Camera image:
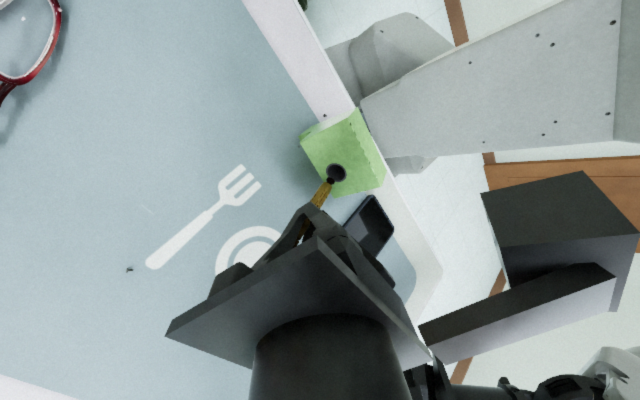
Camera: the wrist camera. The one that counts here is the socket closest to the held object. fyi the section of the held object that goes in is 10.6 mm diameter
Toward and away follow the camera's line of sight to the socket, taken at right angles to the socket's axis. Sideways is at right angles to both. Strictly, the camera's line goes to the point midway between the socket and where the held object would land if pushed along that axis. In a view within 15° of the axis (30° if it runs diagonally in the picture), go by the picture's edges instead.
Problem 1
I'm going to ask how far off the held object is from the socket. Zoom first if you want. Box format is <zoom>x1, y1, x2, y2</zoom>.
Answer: <zoom>280, 130, 380, 230</zoom>
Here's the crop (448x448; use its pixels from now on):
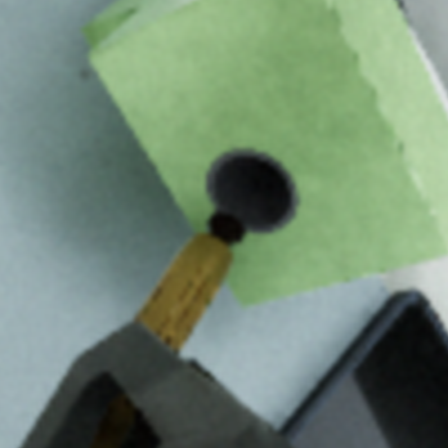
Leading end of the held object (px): (228, 224)
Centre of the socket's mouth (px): (251, 192)
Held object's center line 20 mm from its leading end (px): (180, 299)
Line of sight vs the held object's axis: 57°
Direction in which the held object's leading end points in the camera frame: [0.49, -0.75, 0.45]
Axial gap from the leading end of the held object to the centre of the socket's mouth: 1.2 mm
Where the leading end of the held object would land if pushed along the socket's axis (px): (230, 221)

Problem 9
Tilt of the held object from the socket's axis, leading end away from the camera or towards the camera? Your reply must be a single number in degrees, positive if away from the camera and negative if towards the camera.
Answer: -18

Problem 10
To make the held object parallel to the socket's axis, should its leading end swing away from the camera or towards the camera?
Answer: Away

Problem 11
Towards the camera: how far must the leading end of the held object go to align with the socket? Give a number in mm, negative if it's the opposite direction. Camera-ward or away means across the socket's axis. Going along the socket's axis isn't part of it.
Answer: +8.9
